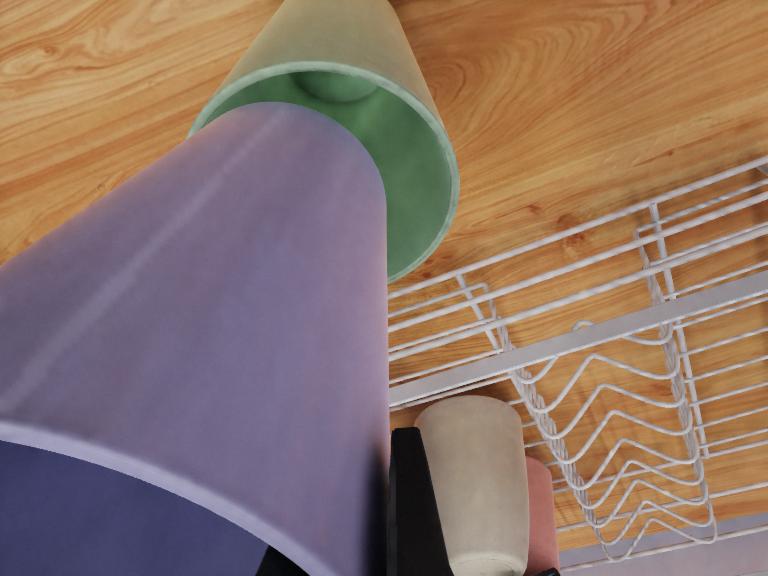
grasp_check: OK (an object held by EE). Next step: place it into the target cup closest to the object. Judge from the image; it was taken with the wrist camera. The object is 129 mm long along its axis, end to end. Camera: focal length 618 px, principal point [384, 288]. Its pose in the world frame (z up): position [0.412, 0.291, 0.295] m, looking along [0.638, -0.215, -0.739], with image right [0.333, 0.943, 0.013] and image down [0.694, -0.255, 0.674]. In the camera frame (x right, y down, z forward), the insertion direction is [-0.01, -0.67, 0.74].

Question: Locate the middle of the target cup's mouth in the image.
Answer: [321, 196]
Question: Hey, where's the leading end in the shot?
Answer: [287, 198]
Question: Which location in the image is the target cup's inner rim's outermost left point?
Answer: [188, 174]
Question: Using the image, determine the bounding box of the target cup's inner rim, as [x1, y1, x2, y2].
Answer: [189, 72, 450, 291]
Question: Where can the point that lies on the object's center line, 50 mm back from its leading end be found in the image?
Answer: [239, 295]
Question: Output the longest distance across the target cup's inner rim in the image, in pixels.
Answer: 262 px
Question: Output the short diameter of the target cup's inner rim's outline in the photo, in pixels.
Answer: 217 px
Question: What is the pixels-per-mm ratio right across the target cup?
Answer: 3.2
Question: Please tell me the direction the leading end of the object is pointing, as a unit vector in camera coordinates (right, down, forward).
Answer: [0.10, -0.58, 0.81]
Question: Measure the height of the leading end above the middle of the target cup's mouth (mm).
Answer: 8.0 mm
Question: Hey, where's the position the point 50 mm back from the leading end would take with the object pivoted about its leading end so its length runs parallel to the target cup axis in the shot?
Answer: [266, 313]
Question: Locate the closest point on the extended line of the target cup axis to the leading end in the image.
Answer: [319, 211]
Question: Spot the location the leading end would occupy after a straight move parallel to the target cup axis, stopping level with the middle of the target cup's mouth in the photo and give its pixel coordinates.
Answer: [289, 183]
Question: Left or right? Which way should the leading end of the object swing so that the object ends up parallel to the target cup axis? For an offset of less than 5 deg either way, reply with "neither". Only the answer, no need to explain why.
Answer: left
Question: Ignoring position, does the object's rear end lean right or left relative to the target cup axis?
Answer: left
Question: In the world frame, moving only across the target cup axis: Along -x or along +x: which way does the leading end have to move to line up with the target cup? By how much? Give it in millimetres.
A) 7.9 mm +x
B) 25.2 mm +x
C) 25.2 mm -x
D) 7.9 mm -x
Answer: A
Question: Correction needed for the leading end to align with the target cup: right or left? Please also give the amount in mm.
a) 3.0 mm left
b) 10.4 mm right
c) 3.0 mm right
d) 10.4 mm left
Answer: b
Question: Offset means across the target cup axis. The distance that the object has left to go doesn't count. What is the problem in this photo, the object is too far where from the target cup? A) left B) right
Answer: A
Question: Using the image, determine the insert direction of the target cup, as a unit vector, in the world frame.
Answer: [0.00, 0.00, -1.00]
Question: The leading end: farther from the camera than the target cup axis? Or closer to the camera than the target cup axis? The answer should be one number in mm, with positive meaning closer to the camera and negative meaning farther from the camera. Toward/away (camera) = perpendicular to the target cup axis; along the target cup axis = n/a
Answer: 2.9
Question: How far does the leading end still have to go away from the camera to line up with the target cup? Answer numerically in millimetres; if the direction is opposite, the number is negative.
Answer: 2.9
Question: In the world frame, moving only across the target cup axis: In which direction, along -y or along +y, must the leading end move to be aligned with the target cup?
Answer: +y
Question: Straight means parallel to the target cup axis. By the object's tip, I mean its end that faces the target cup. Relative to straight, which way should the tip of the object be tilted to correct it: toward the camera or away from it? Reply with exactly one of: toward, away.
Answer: toward
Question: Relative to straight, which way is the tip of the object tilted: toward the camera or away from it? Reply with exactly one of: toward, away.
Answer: away
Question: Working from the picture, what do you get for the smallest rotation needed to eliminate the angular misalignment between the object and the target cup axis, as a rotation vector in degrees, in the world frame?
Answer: [-4, 8, 0]
